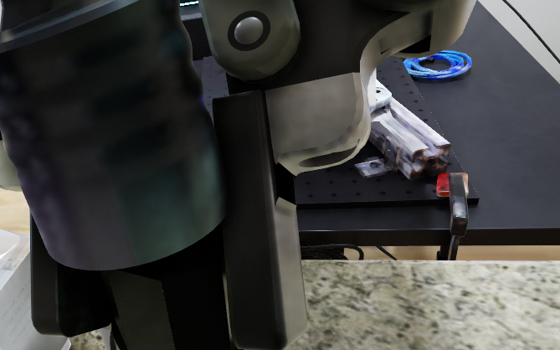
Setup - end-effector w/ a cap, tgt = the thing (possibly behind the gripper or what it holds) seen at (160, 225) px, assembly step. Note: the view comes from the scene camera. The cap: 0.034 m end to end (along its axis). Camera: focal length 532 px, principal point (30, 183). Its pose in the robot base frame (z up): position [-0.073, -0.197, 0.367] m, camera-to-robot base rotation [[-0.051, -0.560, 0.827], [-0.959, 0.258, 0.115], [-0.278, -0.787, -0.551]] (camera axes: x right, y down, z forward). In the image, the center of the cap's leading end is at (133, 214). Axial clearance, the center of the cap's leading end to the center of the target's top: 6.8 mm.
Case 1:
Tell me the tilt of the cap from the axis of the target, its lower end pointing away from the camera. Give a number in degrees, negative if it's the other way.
-13

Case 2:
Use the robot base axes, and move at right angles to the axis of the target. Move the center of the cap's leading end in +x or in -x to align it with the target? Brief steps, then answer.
Move right ≈ 4.0 mm, along [-0.10, -1.00, 0.00]
Move away from the camera ≈ 3.8 mm, along [1.00, -0.10, 0.00]
x: 4.0 × -0.1 + 3.8 × 1.0 = 3.4 mm
So: +x

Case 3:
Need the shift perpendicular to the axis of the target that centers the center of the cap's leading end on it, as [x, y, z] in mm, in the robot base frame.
[3.4, -4.3, 0.0]

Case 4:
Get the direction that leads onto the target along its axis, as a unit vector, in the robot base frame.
[0.00, 0.00, -1.00]

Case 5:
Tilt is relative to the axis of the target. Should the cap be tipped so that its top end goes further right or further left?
right

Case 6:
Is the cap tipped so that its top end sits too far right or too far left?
left

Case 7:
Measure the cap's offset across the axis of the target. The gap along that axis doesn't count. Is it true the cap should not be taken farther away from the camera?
No

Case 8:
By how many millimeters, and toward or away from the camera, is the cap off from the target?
3.8 mm toward the camera.

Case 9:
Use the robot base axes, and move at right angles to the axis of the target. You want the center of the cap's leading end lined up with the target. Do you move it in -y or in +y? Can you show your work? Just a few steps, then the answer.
Move right ≈ 4.0 mm, along [-0.10, -1.00, 0.00]
Move away from the camera ≈ 3.8 mm, along [1.00, -0.10, 0.00]
y: 4.0 × -1.0 + 3.8 × -0.1 = -4.4 mm
So: -y

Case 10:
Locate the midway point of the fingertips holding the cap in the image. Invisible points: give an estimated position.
(164, 332)

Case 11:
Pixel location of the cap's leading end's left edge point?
(45, 239)

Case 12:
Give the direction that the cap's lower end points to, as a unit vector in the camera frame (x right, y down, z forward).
[0.35, 0.87, 0.33]

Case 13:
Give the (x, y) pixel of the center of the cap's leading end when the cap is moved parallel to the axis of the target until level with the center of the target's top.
(140, 244)
